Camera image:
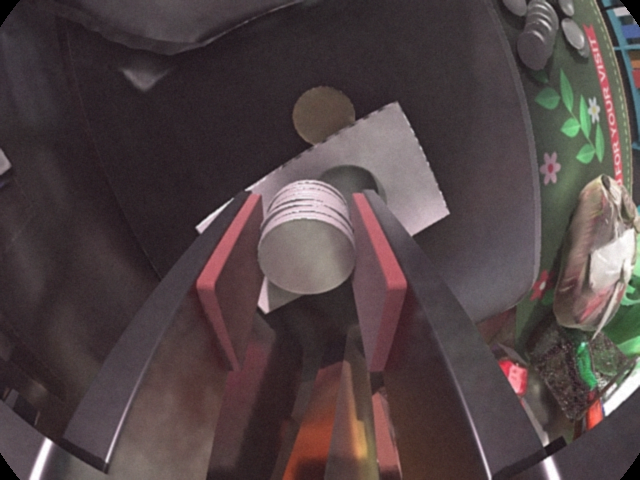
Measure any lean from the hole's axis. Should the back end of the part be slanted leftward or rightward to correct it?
It should be slanted rightward.
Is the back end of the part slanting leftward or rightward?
It slants leftward.
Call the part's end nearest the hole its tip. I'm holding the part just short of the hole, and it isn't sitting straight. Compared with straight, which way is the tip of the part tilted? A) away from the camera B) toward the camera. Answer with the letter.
B
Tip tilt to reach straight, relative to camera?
12° away from the camera.
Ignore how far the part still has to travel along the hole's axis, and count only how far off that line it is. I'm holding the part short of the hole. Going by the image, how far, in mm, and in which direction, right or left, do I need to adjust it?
13.3 mm, right
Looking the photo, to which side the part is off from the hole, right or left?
Left
